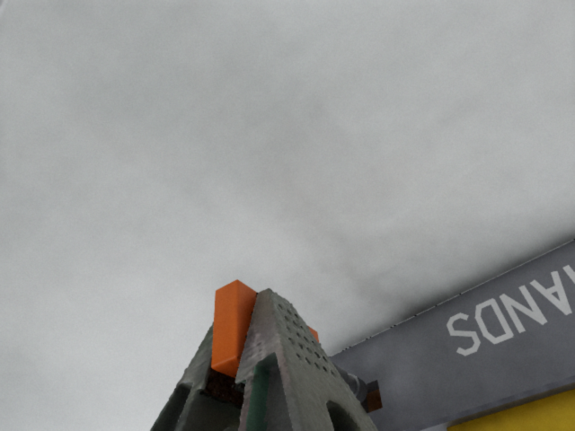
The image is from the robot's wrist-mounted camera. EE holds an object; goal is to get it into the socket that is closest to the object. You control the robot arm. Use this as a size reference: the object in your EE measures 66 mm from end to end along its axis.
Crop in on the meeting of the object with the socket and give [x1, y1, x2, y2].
[320, 331, 420, 431]
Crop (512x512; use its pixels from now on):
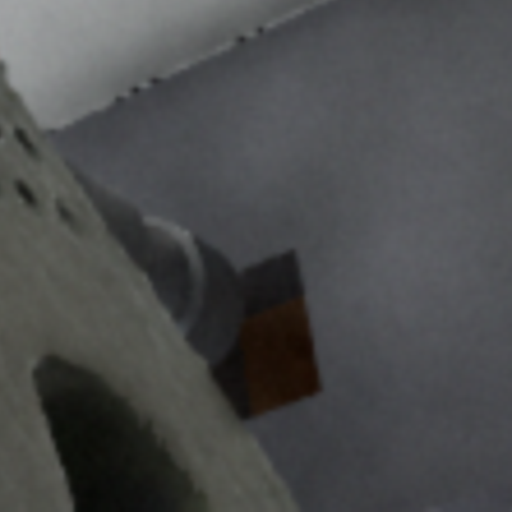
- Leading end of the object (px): (191, 308)
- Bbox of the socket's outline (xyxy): [186, 247, 322, 435]
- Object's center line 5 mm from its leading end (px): (156, 289)
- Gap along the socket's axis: 6.9 mm
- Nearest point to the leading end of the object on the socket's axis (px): (187, 304)
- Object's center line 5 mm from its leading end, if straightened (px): (143, 280)
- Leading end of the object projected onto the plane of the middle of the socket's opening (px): (255, 344)
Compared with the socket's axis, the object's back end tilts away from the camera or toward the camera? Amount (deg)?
13° toward
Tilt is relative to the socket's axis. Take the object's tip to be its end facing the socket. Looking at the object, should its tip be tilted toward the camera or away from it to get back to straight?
toward
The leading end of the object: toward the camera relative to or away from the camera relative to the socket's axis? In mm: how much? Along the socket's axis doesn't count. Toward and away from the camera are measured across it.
0.4 mm toward
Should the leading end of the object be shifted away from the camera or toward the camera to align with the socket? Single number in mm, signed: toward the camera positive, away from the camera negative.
-0.4
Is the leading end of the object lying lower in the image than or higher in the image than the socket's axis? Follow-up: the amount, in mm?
0.1 mm lower
